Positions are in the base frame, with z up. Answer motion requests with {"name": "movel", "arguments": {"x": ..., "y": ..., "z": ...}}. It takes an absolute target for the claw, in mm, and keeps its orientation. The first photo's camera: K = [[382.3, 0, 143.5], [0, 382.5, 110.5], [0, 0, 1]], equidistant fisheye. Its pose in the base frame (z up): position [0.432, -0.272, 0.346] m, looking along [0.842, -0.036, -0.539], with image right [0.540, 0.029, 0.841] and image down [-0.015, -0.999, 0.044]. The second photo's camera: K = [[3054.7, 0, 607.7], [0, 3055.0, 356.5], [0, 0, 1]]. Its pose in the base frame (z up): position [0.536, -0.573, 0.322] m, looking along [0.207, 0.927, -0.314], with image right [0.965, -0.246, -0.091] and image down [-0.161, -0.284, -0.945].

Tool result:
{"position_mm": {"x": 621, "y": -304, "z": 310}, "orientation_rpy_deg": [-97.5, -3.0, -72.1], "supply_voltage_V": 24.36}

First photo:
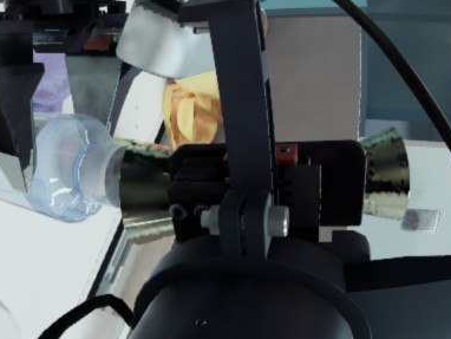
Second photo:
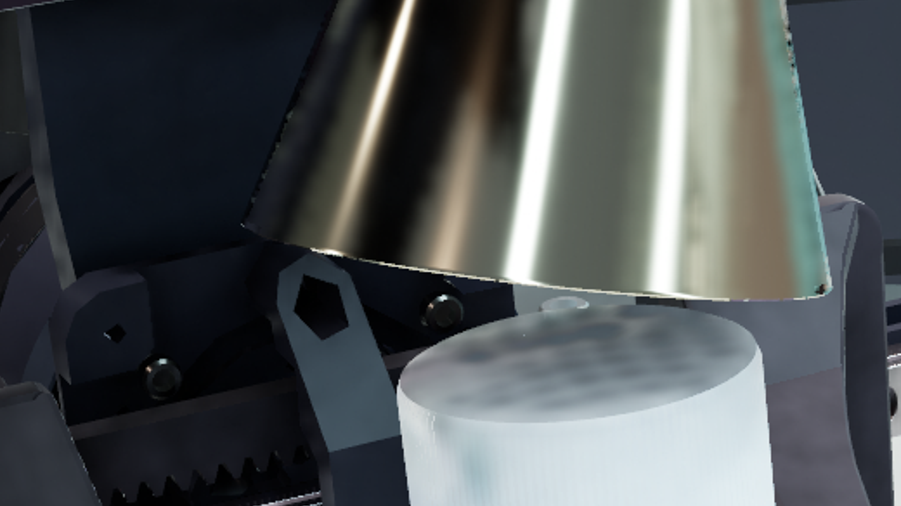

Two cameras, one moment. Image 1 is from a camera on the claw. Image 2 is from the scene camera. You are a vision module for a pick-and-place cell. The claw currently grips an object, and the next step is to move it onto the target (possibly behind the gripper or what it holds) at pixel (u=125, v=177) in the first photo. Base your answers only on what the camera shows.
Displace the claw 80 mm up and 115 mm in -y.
{"name": "movel", "arguments": {"x": 621, "y": -419, "z": 390}}
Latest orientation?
[-97.5, -3.0, -72.1]
